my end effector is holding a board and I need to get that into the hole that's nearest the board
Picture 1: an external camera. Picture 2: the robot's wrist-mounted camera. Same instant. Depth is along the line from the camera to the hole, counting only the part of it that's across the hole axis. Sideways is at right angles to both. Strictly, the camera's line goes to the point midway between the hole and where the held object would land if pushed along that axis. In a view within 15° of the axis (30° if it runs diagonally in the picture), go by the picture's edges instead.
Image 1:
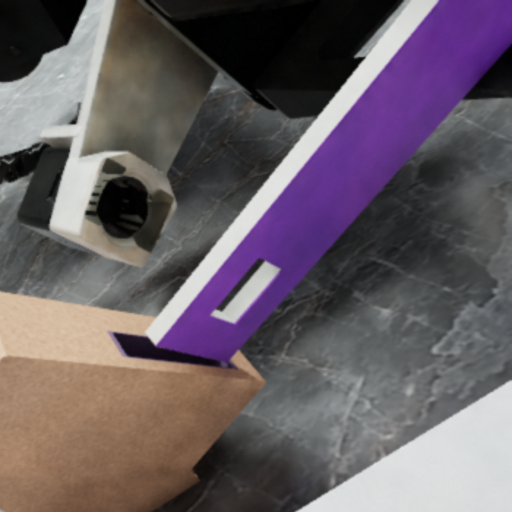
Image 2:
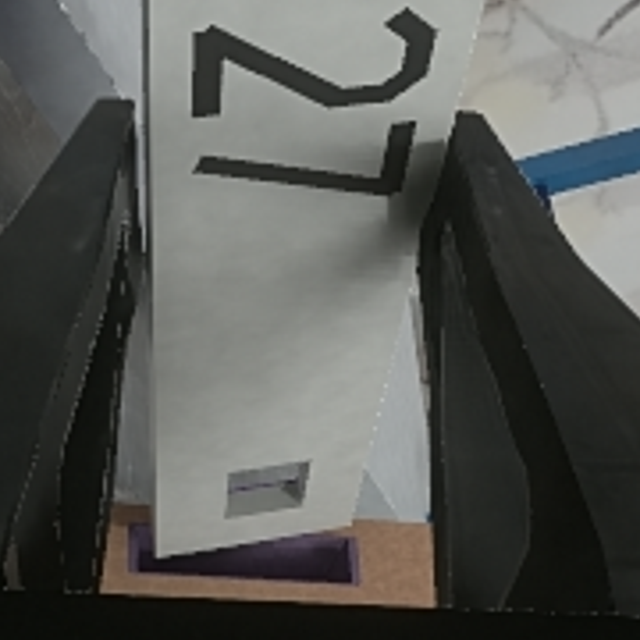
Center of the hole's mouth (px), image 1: (176, 351)
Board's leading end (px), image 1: (188, 349)
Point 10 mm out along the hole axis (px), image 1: (197, 322)
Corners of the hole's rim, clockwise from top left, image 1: (112, 332), (216, 346), (234, 368), (127, 356)
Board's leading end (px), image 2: (251, 528)
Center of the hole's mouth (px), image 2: (245, 554)
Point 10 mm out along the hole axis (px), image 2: (258, 527)
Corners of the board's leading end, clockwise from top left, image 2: (151, 530), (344, 500), (350, 526), (155, 558)
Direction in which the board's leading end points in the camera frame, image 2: [-0.08, 0.62, 0.78]
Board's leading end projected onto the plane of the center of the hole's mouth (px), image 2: (247, 538)
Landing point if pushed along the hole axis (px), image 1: (181, 359)

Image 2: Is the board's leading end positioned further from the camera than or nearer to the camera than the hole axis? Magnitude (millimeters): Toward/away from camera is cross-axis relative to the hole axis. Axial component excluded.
Further, 2.9 mm

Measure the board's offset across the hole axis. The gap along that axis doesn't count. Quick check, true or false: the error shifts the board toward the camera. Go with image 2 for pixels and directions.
False

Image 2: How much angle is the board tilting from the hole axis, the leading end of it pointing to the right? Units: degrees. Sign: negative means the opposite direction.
8

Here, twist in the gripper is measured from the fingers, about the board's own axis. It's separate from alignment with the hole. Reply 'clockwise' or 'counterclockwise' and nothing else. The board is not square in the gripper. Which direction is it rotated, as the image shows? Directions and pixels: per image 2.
counterclockwise

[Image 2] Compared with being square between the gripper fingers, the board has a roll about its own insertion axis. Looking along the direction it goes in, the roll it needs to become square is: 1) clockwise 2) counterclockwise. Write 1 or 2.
1

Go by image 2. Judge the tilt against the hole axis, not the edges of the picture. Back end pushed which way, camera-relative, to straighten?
Away from the camera.

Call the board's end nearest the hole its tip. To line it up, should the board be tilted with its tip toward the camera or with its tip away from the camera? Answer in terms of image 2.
Tilt it 7° with its tip toward the camera.

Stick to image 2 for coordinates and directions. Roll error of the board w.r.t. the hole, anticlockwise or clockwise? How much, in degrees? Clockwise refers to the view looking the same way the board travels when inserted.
Anticlockwise, 9°

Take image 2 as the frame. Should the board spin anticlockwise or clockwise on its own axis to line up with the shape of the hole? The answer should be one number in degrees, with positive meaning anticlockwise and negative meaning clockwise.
-9
